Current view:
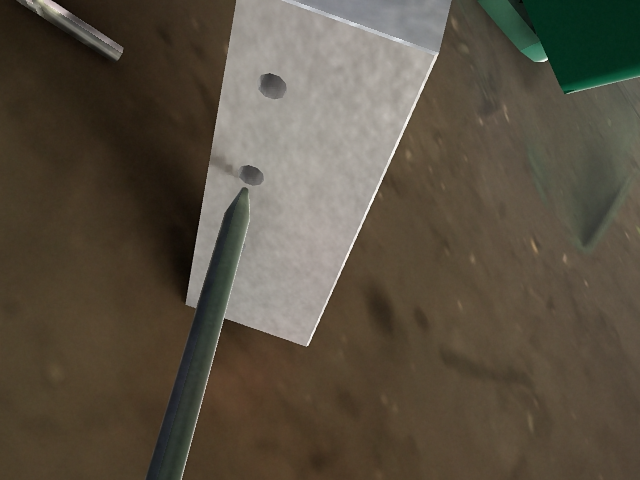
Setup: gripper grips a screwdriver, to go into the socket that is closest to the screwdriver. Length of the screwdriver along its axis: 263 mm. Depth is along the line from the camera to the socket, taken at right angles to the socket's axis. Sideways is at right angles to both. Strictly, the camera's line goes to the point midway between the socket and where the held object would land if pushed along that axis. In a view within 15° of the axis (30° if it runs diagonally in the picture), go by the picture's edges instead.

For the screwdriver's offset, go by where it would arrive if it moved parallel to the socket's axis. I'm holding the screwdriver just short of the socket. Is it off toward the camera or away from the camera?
It's off away from the camera.
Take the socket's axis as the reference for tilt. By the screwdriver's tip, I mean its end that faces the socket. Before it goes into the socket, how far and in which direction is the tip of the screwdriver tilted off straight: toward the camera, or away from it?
5° away from the camera
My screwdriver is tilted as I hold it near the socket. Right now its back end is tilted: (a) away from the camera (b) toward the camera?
b
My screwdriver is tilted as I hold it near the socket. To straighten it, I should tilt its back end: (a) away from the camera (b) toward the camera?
a
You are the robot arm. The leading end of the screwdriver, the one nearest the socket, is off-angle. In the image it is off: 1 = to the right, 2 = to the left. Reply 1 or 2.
2
